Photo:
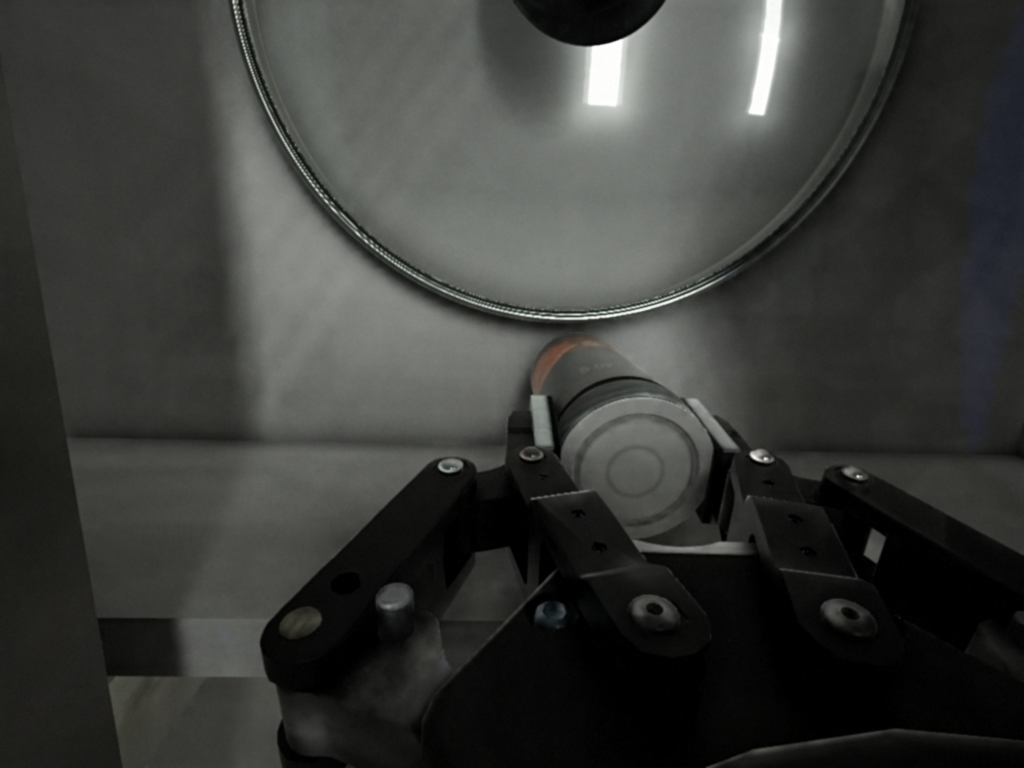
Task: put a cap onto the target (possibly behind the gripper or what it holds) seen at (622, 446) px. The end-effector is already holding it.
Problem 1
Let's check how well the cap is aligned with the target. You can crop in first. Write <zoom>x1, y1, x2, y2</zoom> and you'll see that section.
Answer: <zoom>520, 310, 760, 550</zoom>
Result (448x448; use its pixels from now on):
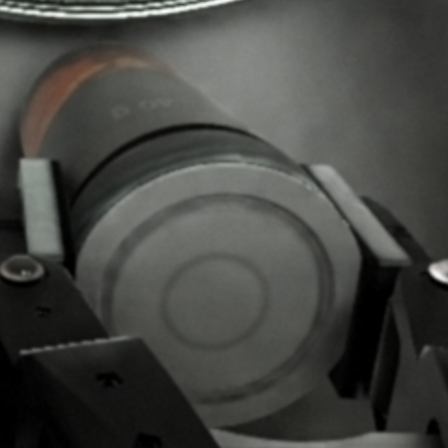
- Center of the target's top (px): [191, 254]
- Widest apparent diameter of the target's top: 271 px
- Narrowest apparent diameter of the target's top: 249 px
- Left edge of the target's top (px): [56, 255]
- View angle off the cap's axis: 30 degrees
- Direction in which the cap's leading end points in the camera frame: [-0.02, -0.35, 0.94]
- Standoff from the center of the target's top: 2.9 mm
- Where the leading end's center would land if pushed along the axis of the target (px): [190, 252]
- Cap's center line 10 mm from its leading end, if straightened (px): [211, 284]
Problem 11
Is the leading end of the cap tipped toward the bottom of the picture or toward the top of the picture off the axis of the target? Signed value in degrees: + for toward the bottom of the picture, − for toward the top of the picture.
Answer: -7
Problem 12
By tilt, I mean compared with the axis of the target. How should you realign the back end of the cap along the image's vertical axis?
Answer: Tilt it up
